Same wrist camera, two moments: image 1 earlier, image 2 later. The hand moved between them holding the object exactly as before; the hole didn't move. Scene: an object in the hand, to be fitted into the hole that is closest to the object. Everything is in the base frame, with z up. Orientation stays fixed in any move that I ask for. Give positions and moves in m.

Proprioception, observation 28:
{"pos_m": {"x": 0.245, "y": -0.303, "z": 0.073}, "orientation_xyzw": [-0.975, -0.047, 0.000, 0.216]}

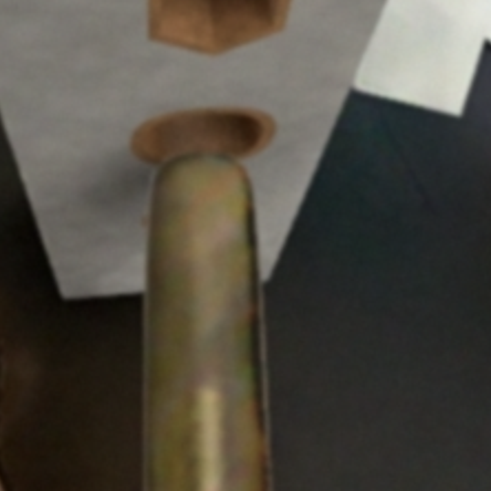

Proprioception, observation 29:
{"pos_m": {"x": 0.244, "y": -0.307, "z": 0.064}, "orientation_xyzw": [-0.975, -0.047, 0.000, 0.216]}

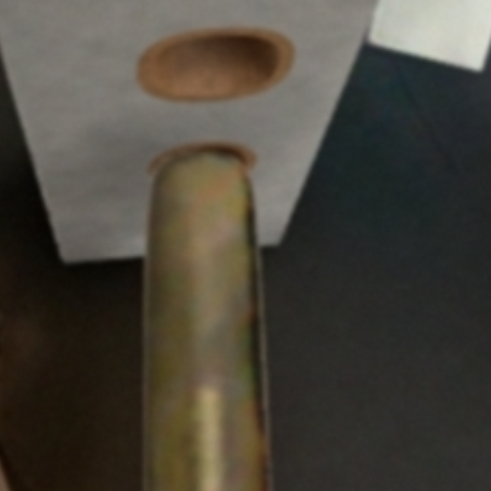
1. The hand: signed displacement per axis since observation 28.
{"x": -0.001, "y": -0.004, "z": -0.009}
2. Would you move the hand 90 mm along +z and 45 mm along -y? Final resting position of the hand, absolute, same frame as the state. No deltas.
{"x": 0.244, "y": -0.352, "z": 0.154}
